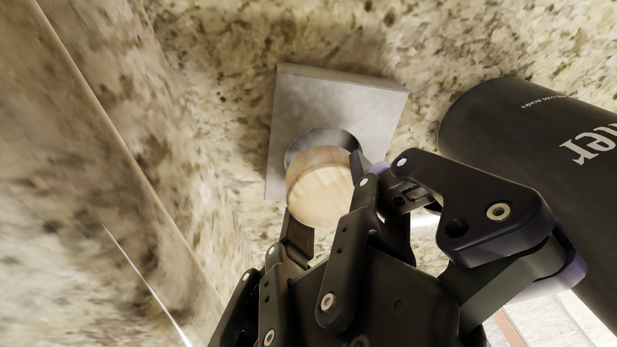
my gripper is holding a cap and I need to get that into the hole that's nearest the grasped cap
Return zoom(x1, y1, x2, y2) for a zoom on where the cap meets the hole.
zoom(250, 90, 390, 230)
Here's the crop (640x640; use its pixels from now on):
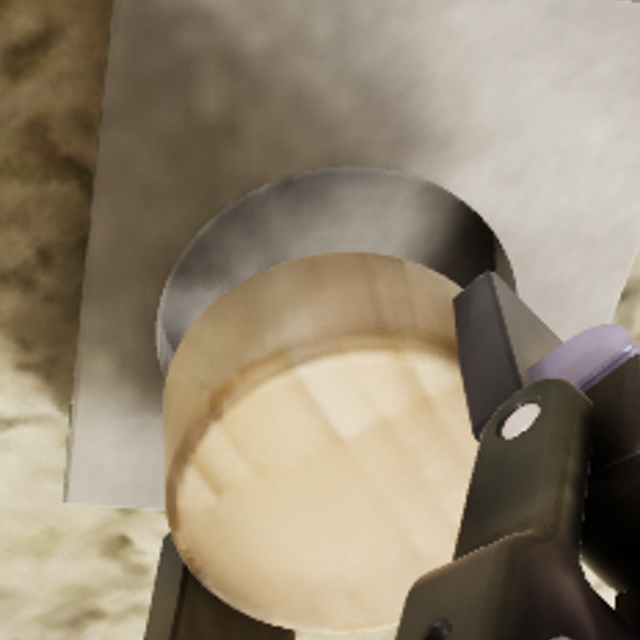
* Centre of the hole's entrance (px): [338, 333]
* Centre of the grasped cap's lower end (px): [335, 400]
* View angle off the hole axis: 33°
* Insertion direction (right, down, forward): [-0.09, -0.57, 0.82]
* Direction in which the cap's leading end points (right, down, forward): [-0.08, -0.57, 0.82]
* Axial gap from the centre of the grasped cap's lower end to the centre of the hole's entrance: 9.9 mm
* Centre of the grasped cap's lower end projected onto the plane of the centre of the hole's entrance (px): [327, 362]
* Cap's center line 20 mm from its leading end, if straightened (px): [355, 489]
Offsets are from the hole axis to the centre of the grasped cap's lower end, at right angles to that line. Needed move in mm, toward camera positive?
4.7 mm
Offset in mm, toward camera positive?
-4.7 mm
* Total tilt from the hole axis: 0°
